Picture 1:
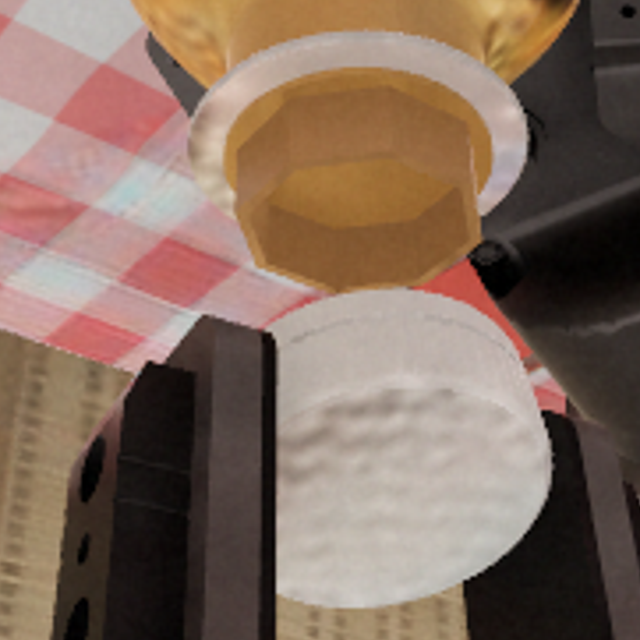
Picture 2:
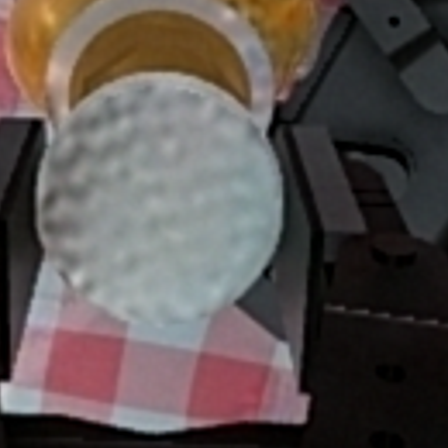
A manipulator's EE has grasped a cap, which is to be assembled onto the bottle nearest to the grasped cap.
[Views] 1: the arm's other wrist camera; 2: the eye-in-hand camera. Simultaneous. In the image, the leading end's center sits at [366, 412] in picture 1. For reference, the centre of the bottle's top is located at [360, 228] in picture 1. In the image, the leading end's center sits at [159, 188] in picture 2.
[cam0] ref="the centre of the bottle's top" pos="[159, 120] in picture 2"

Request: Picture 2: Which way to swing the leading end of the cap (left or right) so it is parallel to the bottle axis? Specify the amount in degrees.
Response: 0°
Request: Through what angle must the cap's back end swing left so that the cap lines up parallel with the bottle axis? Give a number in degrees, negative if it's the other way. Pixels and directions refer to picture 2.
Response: 0
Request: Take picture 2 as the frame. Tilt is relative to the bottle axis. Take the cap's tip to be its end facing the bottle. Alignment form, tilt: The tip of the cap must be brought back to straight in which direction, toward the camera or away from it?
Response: The tip must be brought back 18° toward the camera.
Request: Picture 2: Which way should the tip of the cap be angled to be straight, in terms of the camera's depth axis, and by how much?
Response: Toward the camera, 18°
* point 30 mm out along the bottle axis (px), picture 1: [366, 456]
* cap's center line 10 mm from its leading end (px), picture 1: [382, 480]
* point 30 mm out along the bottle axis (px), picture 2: [157, 204]
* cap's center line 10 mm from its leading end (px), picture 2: [159, 200]
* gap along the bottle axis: 24.5 mm
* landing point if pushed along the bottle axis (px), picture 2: [160, 121]
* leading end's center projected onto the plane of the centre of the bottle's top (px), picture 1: [361, 230]
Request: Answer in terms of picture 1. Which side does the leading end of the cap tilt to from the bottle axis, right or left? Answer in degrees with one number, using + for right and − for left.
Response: -9
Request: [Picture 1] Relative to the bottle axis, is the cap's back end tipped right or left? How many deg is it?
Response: right, 9°
